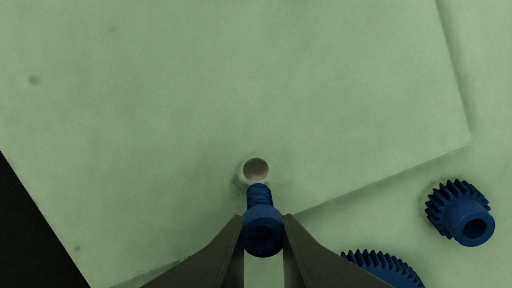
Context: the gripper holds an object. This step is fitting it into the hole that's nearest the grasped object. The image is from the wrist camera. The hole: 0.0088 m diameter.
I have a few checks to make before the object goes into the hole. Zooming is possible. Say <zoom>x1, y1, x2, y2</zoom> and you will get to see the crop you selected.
<zoom>200, 140, 320, 260</zoom>
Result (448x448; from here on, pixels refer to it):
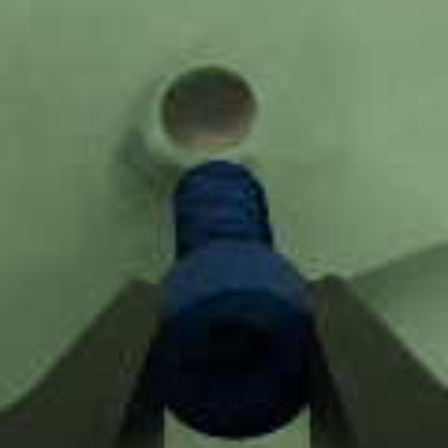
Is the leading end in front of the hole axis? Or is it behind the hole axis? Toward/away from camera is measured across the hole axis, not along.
behind
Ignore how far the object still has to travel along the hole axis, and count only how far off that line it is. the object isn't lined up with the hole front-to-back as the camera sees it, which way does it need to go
forward, toward the camera
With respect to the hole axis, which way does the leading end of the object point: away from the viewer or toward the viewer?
away
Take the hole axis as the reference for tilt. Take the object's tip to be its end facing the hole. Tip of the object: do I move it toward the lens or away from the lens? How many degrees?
Toward the lens, 2°
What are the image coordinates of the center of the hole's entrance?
(208, 112)
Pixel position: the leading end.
(219, 203)
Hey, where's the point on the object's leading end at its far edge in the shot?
(226, 245)
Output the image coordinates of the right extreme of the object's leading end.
(266, 195)
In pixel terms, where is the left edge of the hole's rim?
(161, 119)
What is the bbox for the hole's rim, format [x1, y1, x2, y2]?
[161, 68, 255, 155]
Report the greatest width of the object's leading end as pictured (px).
94 px
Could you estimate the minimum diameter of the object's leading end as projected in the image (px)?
85 px
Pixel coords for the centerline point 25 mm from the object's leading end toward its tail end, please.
(235, 345)
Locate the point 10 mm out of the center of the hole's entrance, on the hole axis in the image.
(216, 157)
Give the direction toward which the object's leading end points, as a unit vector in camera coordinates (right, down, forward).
[-0.04, -0.32, 0.95]
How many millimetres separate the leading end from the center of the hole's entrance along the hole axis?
15.8 mm
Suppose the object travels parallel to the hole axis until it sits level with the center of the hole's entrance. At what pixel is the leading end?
(208, 127)
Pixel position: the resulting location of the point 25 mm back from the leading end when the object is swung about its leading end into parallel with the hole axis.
(243, 354)
